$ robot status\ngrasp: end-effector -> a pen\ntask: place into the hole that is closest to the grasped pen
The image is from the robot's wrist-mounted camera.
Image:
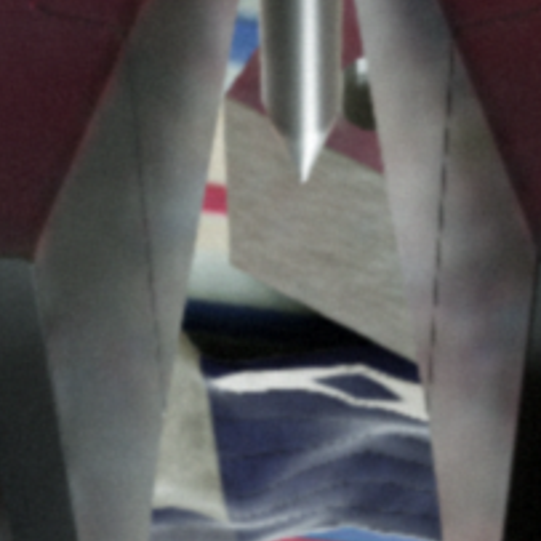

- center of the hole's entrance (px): (378, 93)
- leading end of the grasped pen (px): (302, 178)
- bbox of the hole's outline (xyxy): [333, 55, 422, 131]
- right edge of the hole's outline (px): (422, 95)
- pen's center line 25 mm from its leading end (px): (300, 49)
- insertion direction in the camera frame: [-0.01, 0.53, 0.85]
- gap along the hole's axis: 0.3 mm
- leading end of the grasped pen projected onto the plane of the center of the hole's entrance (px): (302, 180)
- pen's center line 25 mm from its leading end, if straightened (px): (305, 46)

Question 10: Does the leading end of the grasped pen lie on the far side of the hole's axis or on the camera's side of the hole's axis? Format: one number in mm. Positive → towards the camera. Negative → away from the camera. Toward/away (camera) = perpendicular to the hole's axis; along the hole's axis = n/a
10.7
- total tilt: 1°
